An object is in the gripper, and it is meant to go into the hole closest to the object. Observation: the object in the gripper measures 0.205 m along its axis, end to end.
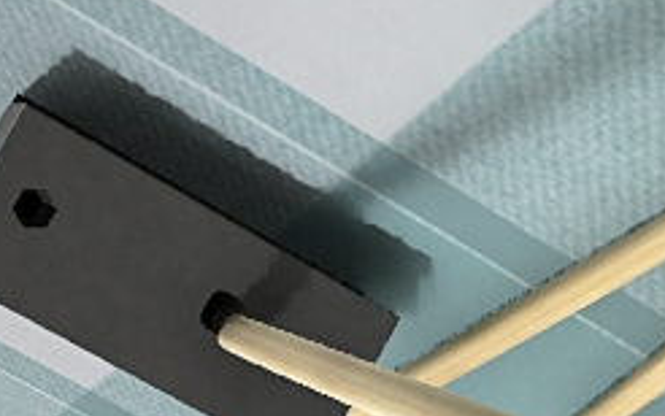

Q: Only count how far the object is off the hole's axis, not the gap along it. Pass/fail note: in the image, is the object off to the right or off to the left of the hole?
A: Off to the right

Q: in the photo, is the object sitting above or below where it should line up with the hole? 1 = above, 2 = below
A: 2

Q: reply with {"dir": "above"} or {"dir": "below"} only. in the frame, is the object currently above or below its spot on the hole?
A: {"dir": "below"}

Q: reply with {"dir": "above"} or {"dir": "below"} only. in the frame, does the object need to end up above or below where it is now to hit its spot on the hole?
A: {"dir": "above"}

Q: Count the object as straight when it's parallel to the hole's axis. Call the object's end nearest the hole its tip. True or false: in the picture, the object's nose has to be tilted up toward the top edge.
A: True
